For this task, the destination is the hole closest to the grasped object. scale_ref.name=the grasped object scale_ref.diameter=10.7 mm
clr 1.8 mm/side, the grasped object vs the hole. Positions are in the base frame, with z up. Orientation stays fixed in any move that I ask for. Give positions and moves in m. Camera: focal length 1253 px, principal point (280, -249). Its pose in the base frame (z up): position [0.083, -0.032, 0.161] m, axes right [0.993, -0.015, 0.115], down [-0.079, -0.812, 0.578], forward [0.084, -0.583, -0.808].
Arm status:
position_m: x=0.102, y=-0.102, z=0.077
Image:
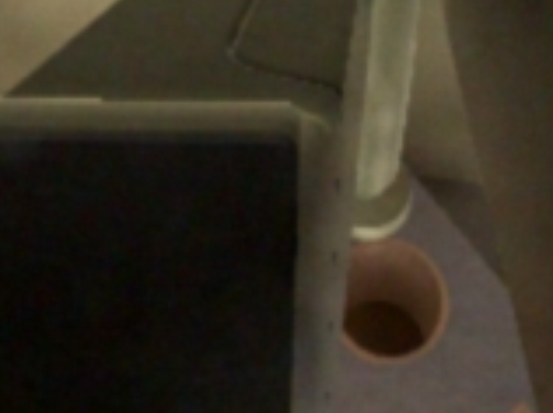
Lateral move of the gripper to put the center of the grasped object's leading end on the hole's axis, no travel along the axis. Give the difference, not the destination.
x=0.004, y=-0.001, z=0.003

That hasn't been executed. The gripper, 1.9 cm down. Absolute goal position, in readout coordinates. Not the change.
x=0.102, y=-0.102, z=0.058
